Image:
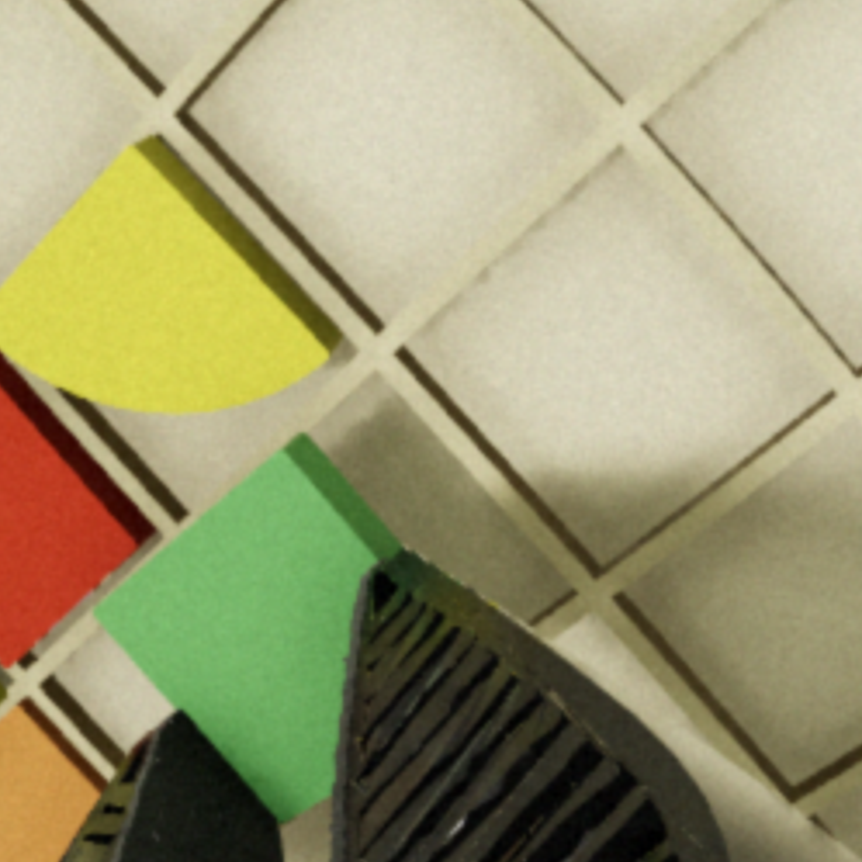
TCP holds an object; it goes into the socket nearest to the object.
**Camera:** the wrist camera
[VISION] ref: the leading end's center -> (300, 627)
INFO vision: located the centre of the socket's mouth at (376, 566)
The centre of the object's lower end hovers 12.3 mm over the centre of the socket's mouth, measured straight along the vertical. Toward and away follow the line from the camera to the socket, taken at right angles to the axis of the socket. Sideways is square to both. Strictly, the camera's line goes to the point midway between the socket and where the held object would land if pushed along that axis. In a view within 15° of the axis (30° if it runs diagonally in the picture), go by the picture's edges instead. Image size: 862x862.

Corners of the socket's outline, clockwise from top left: (189, 539), (376, 366), (581, 594), (375, 741)
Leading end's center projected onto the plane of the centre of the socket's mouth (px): (348, 570)
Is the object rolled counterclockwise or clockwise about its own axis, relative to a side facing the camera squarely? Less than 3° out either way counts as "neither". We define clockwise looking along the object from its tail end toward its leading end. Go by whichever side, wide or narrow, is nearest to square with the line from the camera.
Clockwise
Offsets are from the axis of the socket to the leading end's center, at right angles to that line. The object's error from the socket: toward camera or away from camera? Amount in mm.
Away from camera, 2.4 mm.
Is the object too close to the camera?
No.
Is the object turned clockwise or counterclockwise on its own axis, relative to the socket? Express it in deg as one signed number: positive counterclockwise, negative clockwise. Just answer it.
-2
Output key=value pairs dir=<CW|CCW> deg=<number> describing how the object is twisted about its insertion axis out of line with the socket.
dir=CW deg=2
